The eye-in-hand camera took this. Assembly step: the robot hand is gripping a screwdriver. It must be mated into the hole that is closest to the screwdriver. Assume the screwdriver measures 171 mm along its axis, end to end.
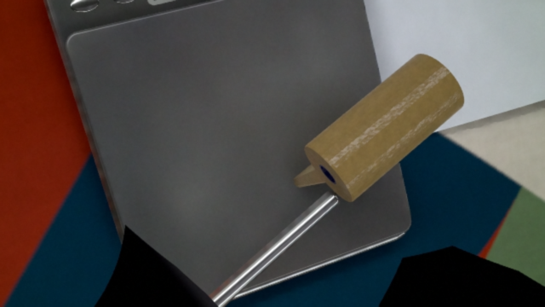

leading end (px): (335, 195)
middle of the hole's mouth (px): (327, 174)
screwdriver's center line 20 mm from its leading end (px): (276, 247)
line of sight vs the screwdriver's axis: 78.7 degrees
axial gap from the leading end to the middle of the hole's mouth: 1.5 mm
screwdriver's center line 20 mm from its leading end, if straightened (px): (275, 246)
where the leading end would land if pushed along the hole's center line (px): (340, 191)
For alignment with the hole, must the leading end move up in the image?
yes
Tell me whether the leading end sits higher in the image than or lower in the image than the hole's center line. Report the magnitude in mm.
5.3 mm lower
